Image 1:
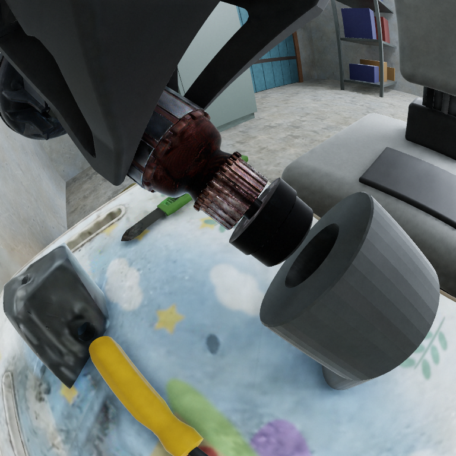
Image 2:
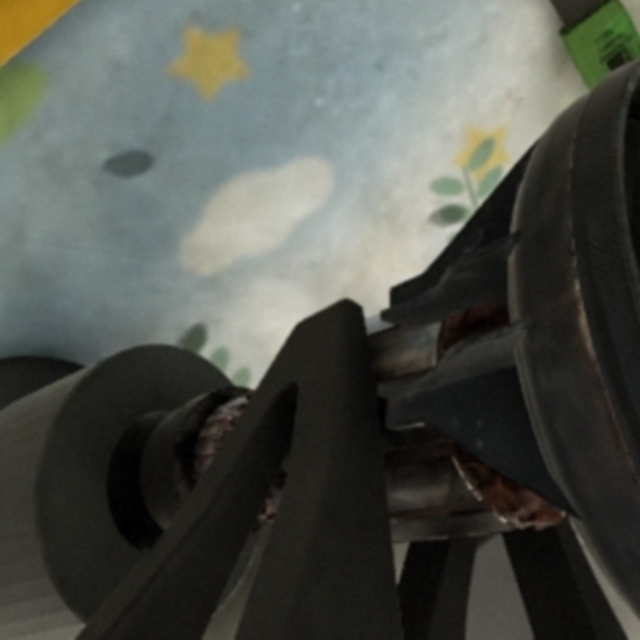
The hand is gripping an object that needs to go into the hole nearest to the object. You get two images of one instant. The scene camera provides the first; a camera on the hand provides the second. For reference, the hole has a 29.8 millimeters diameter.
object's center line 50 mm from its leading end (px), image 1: (179, 153)
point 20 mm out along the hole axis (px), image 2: (223, 460)
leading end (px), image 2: (194, 469)
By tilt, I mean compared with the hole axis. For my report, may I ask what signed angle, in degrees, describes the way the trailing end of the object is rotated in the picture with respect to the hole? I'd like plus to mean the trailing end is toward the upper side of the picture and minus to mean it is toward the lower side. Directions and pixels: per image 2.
-3°
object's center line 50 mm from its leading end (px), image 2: (334, 436)
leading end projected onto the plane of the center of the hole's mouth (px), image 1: (310, 255)
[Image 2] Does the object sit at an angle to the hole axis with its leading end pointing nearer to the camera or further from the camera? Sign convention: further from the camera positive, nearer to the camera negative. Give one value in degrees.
9
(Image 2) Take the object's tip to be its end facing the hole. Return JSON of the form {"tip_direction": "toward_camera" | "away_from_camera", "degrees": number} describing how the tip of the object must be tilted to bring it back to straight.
{"tip_direction": "toward_camera", "degrees": 9}
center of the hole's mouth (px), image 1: (311, 254)
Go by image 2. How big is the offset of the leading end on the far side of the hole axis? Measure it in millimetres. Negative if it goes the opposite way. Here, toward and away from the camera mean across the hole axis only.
0
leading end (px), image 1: (290, 238)
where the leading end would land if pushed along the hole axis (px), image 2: (165, 478)
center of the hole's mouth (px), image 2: (166, 479)
